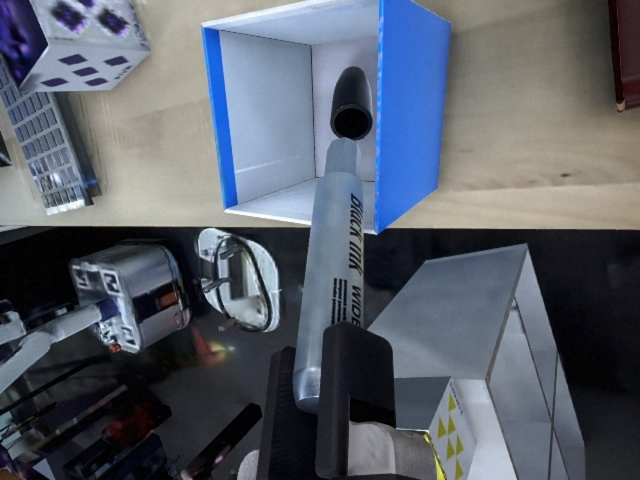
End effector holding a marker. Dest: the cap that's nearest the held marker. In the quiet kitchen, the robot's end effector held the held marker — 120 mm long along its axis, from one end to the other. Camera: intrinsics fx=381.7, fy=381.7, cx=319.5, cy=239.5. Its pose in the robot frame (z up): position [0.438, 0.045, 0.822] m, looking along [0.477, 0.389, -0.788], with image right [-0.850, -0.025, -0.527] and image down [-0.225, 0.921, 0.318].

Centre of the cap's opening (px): (351, 123)
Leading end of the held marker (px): (343, 151)
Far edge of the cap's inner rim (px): (350, 138)
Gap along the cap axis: 22.7 mm
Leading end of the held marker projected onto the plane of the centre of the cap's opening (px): (345, 124)
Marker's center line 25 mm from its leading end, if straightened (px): (341, 185)
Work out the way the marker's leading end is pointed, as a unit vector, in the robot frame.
[0.41, -0.45, -0.79]
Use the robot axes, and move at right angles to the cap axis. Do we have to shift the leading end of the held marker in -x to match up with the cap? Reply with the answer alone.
Yes
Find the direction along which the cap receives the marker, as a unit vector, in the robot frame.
[0.41, -0.45, -0.79]
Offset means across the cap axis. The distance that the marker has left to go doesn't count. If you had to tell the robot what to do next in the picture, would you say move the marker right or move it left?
I'd say move it right.
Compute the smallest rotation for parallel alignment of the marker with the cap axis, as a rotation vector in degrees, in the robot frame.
[0, 0, 0]
